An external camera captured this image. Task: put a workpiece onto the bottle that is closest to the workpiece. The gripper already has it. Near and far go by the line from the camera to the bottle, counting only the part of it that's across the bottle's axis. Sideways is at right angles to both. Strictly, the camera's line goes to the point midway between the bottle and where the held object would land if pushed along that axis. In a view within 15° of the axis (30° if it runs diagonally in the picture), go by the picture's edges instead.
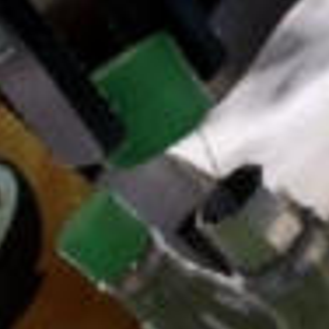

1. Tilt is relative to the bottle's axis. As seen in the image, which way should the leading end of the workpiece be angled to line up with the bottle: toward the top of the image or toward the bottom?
top

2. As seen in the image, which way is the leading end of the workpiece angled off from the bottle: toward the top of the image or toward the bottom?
bottom

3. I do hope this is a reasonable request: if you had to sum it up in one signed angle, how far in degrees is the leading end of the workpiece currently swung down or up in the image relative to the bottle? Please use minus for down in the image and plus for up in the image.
-12°

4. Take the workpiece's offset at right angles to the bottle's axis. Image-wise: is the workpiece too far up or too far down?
Too far down

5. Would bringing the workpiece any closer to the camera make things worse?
Yes

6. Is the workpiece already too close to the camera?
Yes
